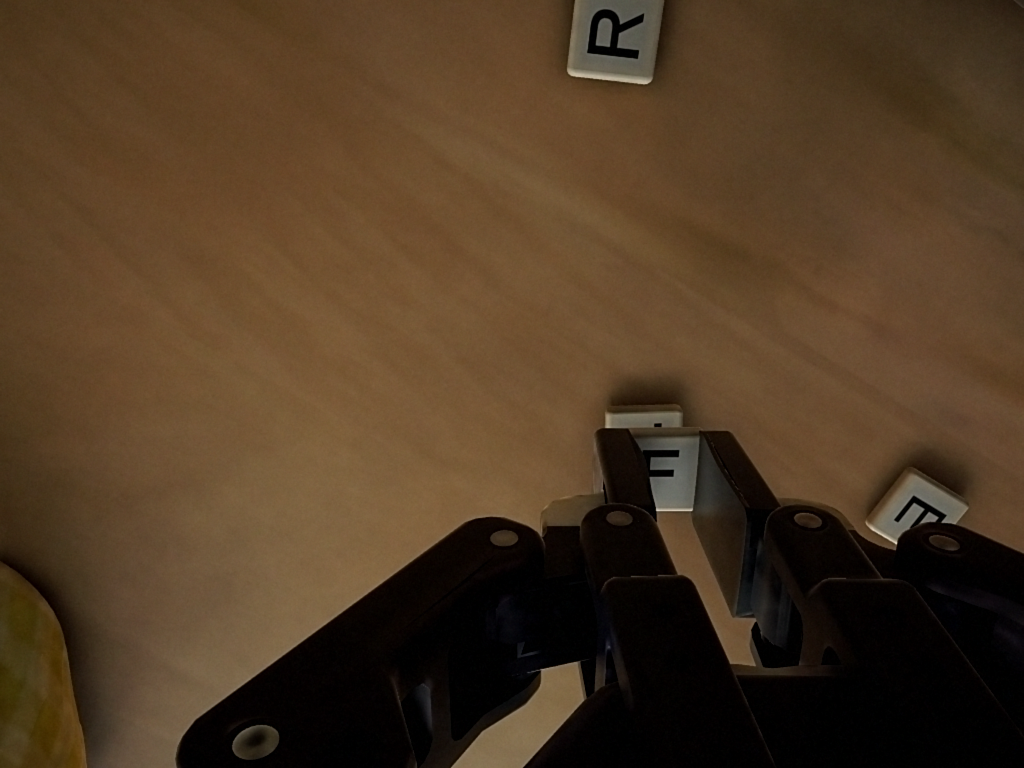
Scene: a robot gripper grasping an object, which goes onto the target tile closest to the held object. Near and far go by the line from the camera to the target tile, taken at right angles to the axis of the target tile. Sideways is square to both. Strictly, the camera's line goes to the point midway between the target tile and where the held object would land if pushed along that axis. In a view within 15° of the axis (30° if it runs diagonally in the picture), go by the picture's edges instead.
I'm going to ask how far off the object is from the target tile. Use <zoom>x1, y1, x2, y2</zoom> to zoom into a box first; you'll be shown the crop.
<zoom>540, 320, 750, 530</zoom>
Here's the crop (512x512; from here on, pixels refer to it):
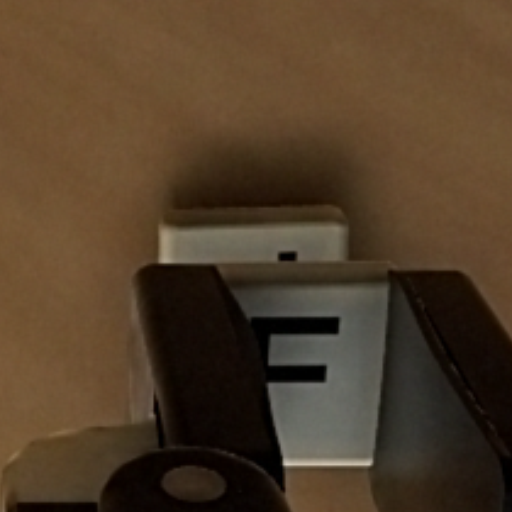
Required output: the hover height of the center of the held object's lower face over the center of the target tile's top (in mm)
23.4
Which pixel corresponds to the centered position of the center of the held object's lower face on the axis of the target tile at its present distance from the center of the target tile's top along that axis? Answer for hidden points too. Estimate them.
(298, 398)
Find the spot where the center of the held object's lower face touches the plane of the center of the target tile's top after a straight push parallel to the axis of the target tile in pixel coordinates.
(243, 266)
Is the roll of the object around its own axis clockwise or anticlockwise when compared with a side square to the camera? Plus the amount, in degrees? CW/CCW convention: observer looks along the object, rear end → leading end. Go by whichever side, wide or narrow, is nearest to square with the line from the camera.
22 degrees clockwise
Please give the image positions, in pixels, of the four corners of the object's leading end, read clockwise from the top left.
(183, 257), (398, 256), (382, 447), (175, 448)
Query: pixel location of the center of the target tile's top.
(255, 305)
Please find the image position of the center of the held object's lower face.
(285, 354)
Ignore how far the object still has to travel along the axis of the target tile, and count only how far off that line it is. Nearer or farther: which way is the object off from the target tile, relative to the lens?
Nearer
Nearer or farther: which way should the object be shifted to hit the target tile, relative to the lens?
Farther
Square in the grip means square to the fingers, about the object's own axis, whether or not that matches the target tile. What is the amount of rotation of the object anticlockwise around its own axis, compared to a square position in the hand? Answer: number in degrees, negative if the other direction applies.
+1
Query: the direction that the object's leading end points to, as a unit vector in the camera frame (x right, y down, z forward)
[0.00, -0.35, 0.94]
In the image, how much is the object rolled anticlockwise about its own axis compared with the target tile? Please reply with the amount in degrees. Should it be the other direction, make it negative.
-1
